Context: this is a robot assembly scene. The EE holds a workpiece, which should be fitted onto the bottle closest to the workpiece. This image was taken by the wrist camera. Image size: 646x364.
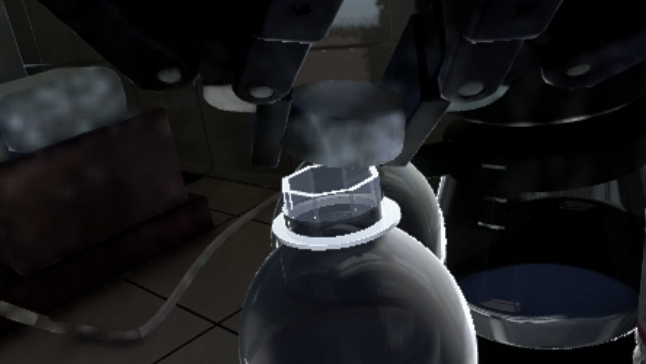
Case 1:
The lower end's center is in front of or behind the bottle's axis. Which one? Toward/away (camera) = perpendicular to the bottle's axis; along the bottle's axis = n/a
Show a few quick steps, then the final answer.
Lower end at [339, 142], bottle at [328, 177]
Gap along the axis ≈ 7.1 mm
Pushed straight on, it lands at [342, 170]
Its miss has a component of 4.8 px away from the viewer
Scale that way ≈ 1.33 px/mm
Offset = 4.8 / 1.33 = 3.6 mm
=> behind
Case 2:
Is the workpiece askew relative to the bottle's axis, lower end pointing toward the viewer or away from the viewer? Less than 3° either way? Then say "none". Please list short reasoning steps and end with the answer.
If it were straight, the workpiece would be seen about 74° from end-on
It's seen about 67° from end-on
Its top leans 74 - 67 = 7° toward the viewer, so its lower end points away from the viewer
=> away
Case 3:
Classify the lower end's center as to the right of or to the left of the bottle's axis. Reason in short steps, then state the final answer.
Lower end at [339, 142], bottle at [328, 177]
Gap along the axis ≈ 7.1 mm
Pushed straight on, it lands at [342, 170]
Its miss has a component of 14.9 px to the right
Scale that way ≈ 4.12 px/mm
Offset = 14.9 / 4.12 = 3.6 mm
=> right
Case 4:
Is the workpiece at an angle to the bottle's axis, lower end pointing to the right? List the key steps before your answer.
Lower end at [339, 142]
10 mm back along its center line: [343, 103]
If it were straight, that would be at [333, 102]
The difference has a component of 9.5 px to the right
At about 4.32 px/mm, that's 9.5 / 4.32 = 2.2 mm
Its top leans asin(2.2 / 10) = 13° that way, so its lower end points to the left
=> no
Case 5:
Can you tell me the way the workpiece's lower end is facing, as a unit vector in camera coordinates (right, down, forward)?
[0.00, 0.84, 0.54]
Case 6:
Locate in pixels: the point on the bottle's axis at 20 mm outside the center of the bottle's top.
[317, 96]
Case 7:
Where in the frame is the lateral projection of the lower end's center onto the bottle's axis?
[324, 149]
